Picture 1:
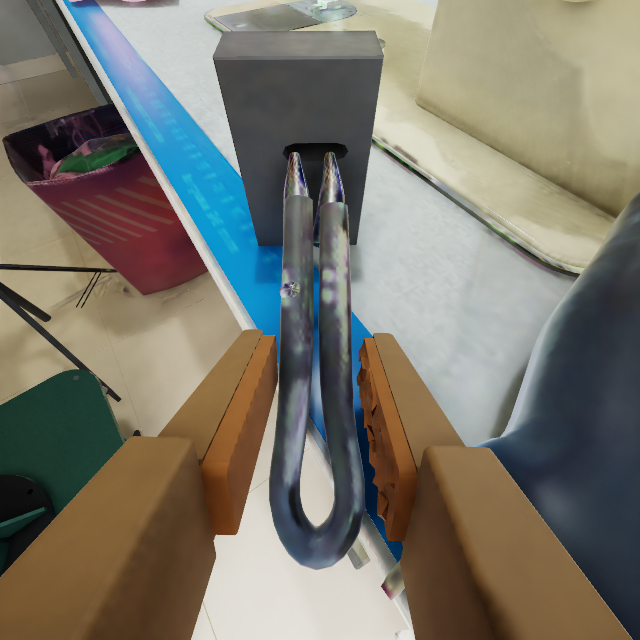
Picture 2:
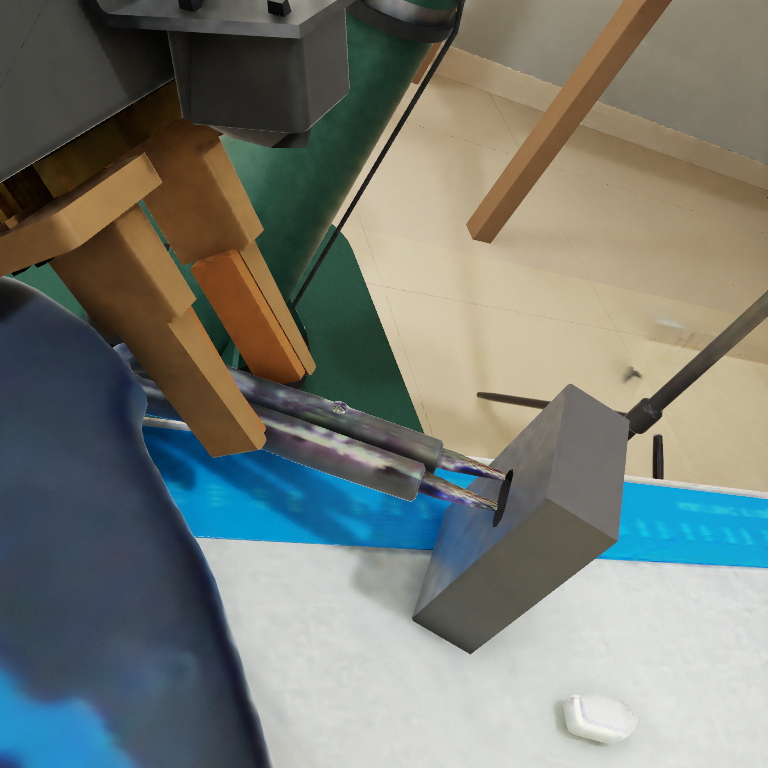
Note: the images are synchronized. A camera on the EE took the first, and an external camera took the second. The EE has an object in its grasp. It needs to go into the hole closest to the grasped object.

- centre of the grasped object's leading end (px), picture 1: (312, 152)
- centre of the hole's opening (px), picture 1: (315, 152)
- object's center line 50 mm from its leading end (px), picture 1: (312, 326)
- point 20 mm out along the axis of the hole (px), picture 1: (316, 197)
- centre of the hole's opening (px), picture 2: (502, 497)
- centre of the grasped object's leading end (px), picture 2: (501, 492)
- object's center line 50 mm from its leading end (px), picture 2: (298, 422)
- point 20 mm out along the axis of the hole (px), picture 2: (429, 452)
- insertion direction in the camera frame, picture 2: [0.85, 0.52, 0.10]
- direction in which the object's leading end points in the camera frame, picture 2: [0.94, 0.32, -0.11]
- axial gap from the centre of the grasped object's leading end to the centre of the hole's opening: 0.8 mm
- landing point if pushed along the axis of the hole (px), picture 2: (504, 494)
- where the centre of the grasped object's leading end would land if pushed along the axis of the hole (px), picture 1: (312, 151)
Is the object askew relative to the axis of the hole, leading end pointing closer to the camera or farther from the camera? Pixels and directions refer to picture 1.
closer
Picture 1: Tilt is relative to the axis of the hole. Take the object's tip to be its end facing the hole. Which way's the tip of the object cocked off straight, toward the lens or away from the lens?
Toward
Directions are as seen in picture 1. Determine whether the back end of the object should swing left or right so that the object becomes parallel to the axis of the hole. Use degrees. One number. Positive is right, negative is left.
+0.7
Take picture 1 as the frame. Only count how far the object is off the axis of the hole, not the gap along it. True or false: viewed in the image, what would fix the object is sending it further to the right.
True
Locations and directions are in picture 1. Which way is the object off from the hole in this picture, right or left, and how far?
Left, 0.8 mm
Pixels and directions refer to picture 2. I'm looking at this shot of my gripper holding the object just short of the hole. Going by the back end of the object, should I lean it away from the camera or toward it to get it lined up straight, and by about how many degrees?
Toward the camera, 13.1°
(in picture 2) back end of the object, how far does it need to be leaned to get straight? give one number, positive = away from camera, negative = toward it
-13.1°
